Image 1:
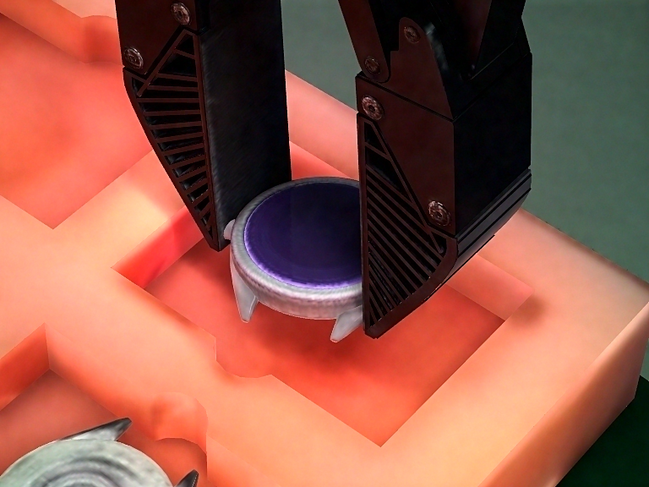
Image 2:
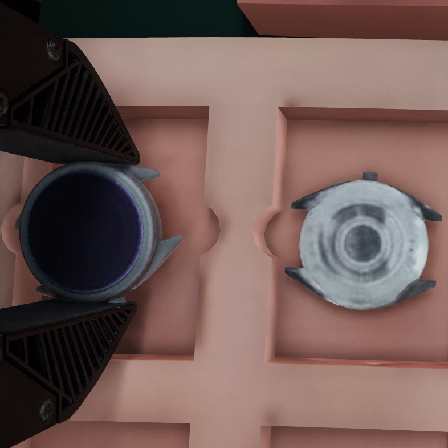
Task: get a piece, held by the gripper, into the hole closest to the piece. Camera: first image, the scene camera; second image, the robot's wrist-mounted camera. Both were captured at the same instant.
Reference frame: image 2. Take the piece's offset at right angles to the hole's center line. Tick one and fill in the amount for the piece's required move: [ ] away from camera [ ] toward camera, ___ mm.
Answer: Toward camera, 1 mm
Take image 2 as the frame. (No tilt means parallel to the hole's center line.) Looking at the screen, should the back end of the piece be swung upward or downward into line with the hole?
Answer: upward
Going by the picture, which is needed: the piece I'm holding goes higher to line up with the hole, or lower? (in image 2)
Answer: higher
